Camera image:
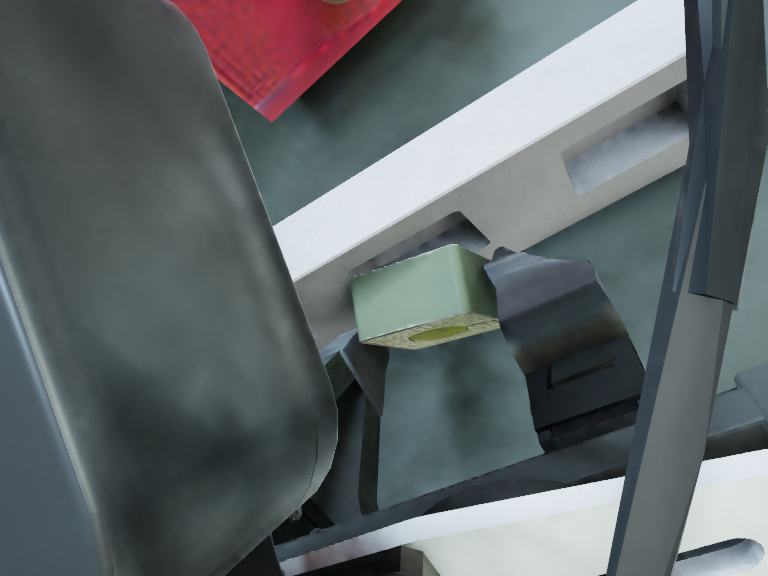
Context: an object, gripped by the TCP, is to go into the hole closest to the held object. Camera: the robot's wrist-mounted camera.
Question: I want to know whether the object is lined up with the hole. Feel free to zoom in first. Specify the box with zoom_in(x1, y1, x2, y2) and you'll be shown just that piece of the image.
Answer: zoom_in(300, 130, 570, 400)
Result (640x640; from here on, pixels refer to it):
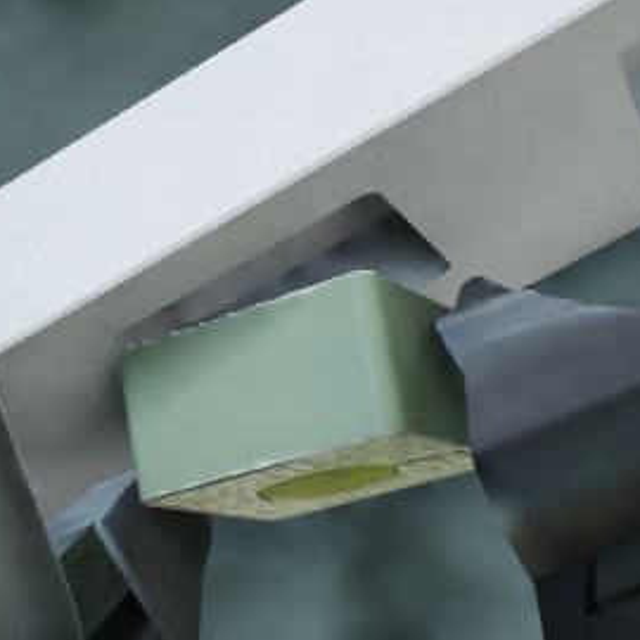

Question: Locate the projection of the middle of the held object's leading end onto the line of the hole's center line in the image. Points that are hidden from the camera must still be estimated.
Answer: [303, 334]

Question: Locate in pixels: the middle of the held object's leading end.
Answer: [301, 335]

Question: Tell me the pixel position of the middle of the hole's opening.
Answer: [288, 303]

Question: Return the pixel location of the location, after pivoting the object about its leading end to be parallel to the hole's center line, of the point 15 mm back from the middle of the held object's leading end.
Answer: [345, 432]

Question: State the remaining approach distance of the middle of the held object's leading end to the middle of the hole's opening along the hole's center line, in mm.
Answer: 5.0 mm

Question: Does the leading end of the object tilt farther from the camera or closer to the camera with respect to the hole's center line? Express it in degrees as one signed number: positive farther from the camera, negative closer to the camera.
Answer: -3

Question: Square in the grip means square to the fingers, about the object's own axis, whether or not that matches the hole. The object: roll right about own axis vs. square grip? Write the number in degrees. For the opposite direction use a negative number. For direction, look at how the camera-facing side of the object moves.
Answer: -8

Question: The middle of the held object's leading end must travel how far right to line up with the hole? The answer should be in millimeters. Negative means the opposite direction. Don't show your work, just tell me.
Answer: 0.3

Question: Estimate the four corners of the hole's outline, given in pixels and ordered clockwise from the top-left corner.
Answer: [101, 343], [375, 187], [454, 268], [220, 394]

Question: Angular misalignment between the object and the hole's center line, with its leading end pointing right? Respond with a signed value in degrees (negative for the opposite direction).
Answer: 13

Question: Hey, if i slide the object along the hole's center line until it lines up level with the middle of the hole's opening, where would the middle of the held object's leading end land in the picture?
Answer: [287, 303]

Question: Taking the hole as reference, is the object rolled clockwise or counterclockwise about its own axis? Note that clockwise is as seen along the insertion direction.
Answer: counterclockwise

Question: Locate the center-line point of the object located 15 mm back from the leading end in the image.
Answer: [321, 441]
